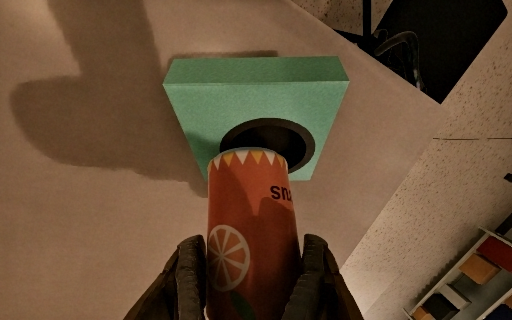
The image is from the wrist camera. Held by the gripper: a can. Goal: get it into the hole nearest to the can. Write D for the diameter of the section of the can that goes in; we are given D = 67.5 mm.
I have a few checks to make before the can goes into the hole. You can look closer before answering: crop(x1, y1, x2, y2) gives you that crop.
crop(90, 30, 380, 320)
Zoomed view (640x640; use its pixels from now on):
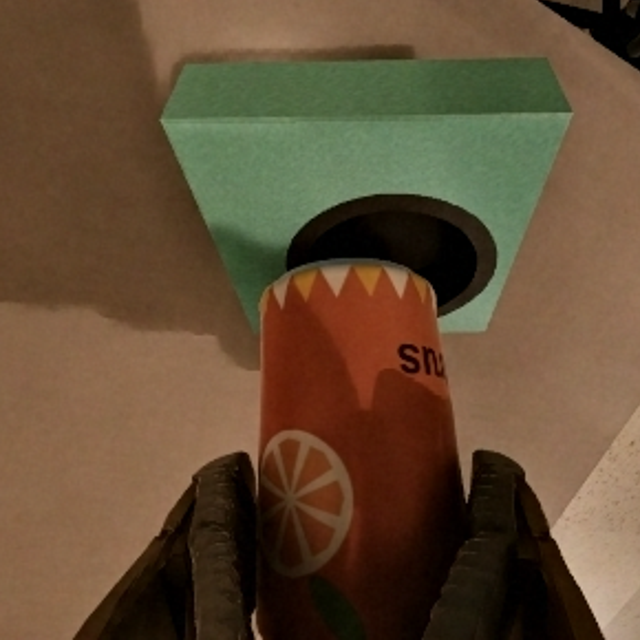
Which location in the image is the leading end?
(347, 286)
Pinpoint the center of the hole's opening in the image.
(391, 272)
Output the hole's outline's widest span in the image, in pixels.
171
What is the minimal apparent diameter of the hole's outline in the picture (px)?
106
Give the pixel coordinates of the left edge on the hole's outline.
(305, 272)
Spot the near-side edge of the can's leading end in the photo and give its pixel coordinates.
(344, 254)
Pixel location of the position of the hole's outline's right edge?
(476, 271)
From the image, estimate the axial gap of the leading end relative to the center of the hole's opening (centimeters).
0.70
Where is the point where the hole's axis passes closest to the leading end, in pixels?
(391, 286)
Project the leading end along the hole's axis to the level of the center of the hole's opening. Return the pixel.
(347, 272)
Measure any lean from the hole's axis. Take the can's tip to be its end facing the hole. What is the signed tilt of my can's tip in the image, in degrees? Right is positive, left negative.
-4°
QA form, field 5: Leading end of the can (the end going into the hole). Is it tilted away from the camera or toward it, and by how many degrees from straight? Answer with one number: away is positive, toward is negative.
-14°
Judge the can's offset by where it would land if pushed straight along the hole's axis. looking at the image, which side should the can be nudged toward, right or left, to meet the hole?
right
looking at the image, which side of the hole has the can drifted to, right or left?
left
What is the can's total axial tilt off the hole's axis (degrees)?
14
